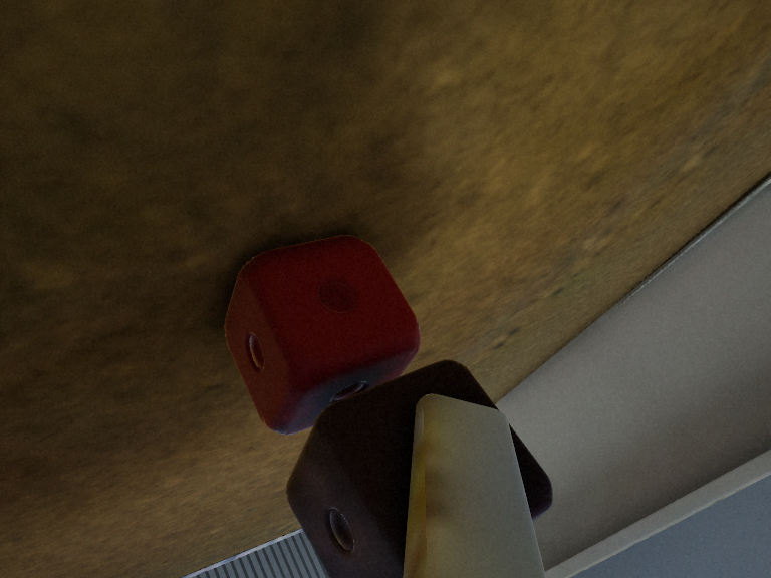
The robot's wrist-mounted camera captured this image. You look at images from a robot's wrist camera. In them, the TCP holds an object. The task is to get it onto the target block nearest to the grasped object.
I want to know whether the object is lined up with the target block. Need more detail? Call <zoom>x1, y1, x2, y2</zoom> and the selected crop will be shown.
<zoom>130, 200, 460, 530</zoom>
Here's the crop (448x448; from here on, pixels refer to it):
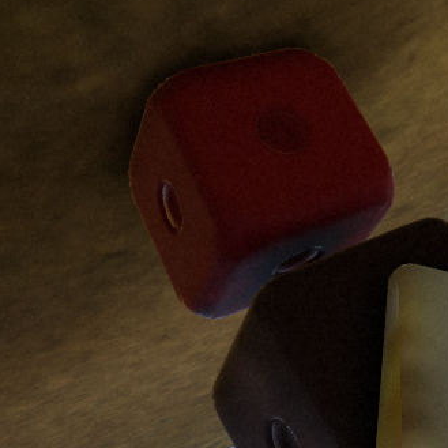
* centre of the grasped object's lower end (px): [320, 299]
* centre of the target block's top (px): [298, 262]
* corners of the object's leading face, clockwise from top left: [254, 279], [443, 202], [370, 313], [202, 392]
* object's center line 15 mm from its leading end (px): [373, 380]
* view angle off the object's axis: 73 degrees
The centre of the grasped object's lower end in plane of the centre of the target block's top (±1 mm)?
no
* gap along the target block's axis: 0.92 cm
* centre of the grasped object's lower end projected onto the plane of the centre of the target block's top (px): [295, 249]
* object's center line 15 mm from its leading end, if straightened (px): [366, 385]
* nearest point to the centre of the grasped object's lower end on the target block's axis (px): [323, 310]
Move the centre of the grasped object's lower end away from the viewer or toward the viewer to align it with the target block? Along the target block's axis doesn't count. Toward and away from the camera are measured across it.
away
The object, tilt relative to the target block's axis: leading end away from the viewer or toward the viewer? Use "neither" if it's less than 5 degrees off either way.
neither
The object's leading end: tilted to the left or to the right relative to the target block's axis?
left
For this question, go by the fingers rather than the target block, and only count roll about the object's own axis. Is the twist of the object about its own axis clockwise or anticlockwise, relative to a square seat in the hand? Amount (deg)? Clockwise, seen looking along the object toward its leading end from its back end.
anticlockwise, 1 degree
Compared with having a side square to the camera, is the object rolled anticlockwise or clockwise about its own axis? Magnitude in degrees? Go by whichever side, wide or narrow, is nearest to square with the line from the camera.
clockwise, 31 degrees
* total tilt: 6 degrees
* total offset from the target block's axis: 0.75 cm
